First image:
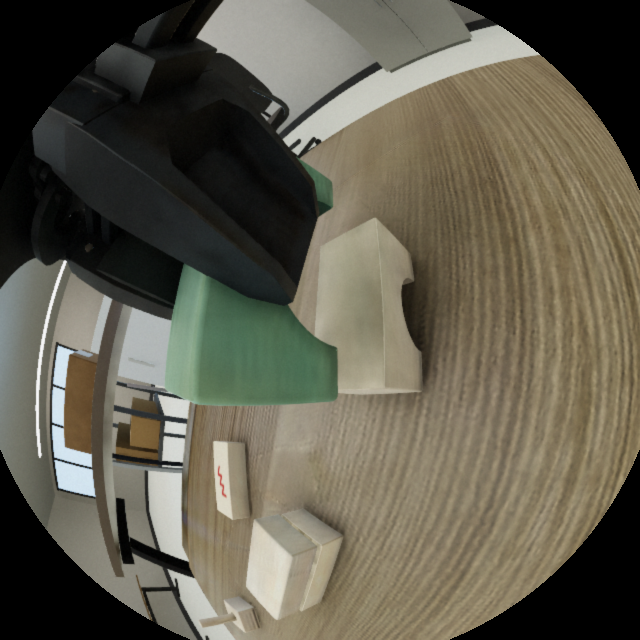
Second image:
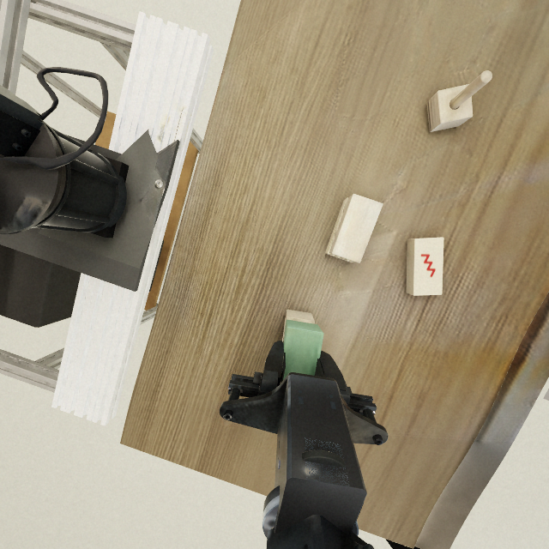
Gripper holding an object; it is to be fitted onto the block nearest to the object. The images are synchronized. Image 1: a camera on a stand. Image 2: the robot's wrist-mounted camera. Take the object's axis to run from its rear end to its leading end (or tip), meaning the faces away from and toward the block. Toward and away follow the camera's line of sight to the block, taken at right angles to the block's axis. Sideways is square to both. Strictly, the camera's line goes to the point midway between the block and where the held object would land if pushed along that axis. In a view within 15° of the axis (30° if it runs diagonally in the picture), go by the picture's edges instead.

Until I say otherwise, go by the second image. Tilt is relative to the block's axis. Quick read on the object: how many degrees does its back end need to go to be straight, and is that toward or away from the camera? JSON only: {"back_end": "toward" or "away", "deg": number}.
{"back_end": "away", "deg": 5}
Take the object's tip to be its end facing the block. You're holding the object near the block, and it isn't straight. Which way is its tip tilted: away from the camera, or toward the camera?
away
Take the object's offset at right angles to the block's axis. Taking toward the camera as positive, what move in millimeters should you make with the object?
-4.3 mm
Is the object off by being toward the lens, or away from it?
Toward the lens, 4.3 mm.
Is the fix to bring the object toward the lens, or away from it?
Away from the lens, 4.3 mm.
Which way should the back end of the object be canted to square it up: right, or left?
It should be canted left.
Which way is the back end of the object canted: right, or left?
It's canted right.
